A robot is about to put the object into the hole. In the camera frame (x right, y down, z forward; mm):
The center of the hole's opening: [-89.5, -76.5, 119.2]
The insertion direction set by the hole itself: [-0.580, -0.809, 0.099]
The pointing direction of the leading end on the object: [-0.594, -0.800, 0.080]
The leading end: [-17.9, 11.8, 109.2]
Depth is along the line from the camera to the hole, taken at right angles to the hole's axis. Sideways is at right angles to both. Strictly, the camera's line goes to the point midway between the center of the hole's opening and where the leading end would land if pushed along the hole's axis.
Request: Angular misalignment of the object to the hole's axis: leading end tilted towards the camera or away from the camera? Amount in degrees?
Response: 0.8° towards
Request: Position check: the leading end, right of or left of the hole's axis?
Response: Right
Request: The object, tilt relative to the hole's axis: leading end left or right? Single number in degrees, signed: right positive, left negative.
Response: -1.2
